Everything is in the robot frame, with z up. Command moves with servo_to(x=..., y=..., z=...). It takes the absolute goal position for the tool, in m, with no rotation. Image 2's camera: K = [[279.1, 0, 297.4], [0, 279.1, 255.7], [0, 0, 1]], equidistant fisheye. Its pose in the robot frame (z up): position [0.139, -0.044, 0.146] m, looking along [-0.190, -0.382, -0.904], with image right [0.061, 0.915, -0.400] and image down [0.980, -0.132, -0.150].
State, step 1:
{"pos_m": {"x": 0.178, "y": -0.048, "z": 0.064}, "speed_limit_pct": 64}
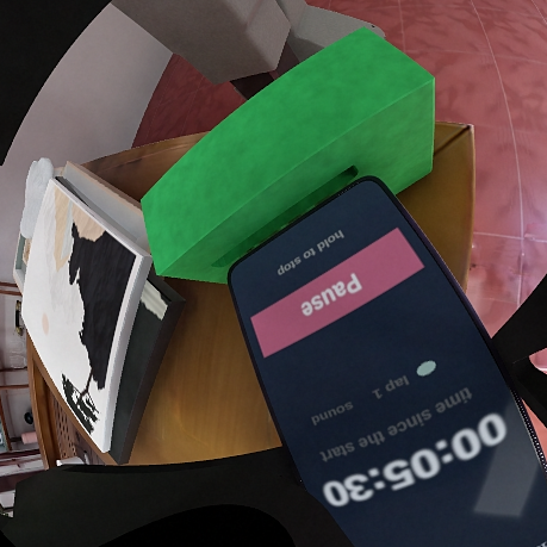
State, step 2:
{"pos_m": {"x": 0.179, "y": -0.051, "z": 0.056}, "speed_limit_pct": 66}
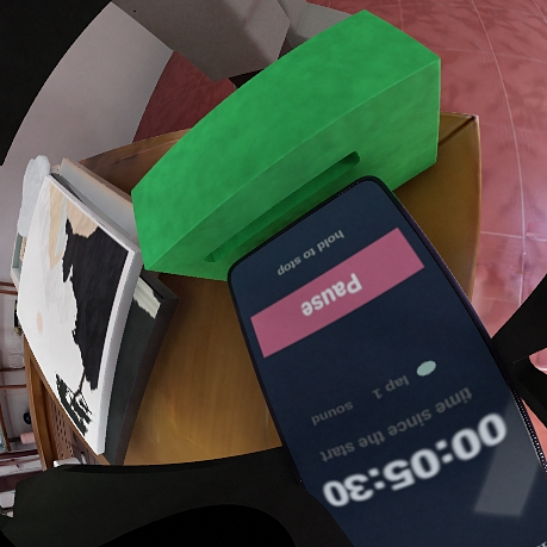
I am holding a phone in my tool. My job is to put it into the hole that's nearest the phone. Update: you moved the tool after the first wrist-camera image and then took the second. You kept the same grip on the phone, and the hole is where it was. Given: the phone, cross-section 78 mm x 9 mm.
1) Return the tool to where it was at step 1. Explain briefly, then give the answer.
Now at {"x": 0.179, "y": -0.051, "z": 0.056}
Move by {"x": -0.001, "y": 0.003, "z": 0.008}
x: 0.179 - 0.001 = 0.178
y: -0.051 + 0.003 = -0.048
z: 0.056 + 0.008 = 0.064
Answer: servo_to(x=0.178, y=-0.048, z=0.064)
